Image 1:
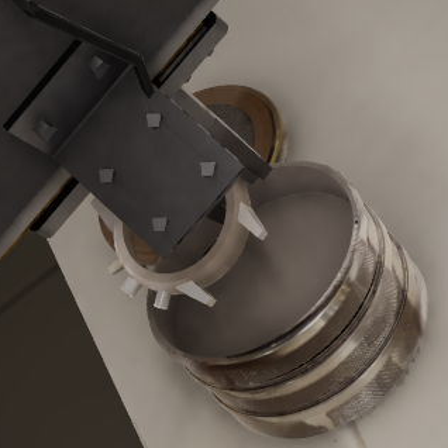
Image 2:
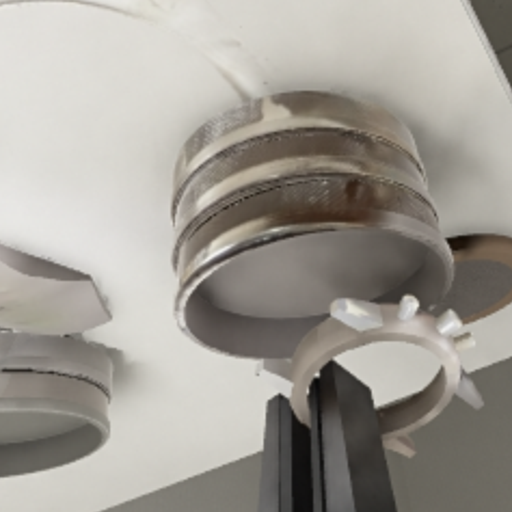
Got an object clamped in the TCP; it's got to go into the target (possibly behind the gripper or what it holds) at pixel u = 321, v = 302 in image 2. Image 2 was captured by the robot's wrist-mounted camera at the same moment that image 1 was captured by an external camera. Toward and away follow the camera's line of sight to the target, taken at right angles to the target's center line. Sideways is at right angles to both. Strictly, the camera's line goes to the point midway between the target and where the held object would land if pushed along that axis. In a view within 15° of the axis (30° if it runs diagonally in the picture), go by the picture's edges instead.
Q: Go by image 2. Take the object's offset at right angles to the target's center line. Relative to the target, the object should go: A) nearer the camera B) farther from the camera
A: A
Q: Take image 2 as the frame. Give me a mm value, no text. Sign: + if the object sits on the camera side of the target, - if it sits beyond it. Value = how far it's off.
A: -4.1
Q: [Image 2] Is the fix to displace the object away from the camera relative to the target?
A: No
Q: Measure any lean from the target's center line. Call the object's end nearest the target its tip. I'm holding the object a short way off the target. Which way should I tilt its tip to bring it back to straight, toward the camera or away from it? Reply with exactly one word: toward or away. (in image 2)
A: toward
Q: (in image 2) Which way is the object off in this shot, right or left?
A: It's off to the right.
